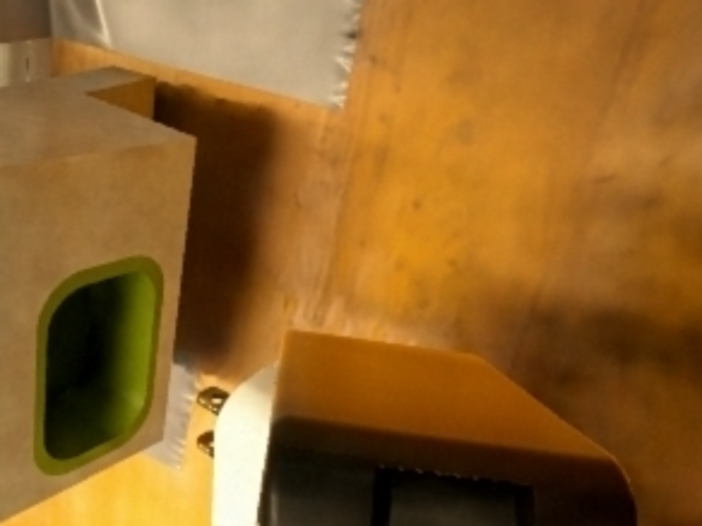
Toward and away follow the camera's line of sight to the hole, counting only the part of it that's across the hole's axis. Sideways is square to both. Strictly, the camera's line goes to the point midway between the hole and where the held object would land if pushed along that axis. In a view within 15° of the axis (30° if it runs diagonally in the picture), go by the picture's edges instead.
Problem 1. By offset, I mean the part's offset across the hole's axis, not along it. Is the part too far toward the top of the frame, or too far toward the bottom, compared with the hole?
Too far toward the top

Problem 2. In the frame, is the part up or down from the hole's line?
It's up from the line in the frame.

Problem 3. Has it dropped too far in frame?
No

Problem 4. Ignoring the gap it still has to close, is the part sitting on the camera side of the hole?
No

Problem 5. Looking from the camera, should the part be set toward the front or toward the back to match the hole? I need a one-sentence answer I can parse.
It should be set toward the front.

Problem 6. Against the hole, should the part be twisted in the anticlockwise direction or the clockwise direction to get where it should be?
clockwise

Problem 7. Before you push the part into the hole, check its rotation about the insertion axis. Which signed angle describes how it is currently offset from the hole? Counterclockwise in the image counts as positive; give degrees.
+8°

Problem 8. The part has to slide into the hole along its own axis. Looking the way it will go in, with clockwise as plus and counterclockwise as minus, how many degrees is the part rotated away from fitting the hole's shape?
-8°

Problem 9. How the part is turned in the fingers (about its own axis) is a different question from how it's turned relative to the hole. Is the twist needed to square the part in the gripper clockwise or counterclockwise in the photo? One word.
clockwise

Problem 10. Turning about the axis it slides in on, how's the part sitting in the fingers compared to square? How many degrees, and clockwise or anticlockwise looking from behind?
9 degrees anticlockwise
